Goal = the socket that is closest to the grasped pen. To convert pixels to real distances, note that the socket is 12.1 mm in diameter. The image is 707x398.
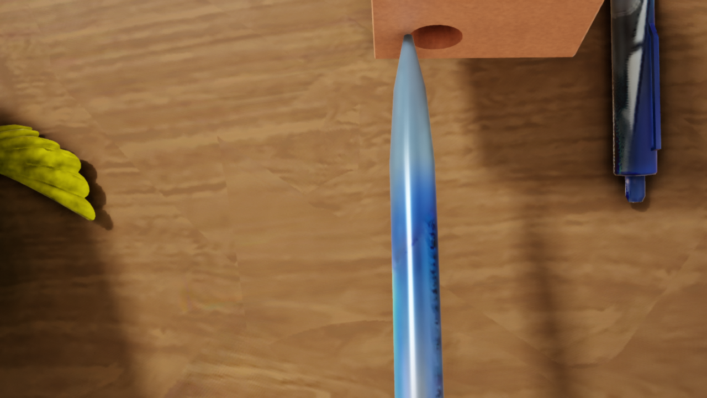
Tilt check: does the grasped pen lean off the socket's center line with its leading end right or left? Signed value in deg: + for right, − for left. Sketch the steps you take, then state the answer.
Leading end at (408, 36)
50 mm back along its center line: (414, 255)
If it were straight, that would be at (409, 256)
The difference has a component of 5.1 px right
At about 4.83 px/mm, that's 5.1 / 4.83 = 1.1 mm
Its rear end leans asin(1.1 / 50) = 1° that way, so its leading end points left
Answer: -1
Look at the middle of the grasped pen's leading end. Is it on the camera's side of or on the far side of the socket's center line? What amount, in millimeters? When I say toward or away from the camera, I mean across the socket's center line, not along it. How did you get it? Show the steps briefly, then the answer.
Leading end at (408, 36), socket at (435, 37)
Gap along the axis ≈ 0.5 mm
Pushed straight in, it lands at (408, 34)
Its miss has a component of 4.0 px towards the camera
Scale that way ≈ 2.03 px/mm
Offset = 4.0 / 2.03 = 2.0 mm
Answer: camera's side, 2.0 mm
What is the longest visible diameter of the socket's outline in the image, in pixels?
54 px
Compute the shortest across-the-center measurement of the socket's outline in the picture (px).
24 px
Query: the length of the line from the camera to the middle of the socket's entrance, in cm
17.6 cm
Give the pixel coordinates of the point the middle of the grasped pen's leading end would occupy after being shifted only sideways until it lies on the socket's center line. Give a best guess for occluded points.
(435, 39)
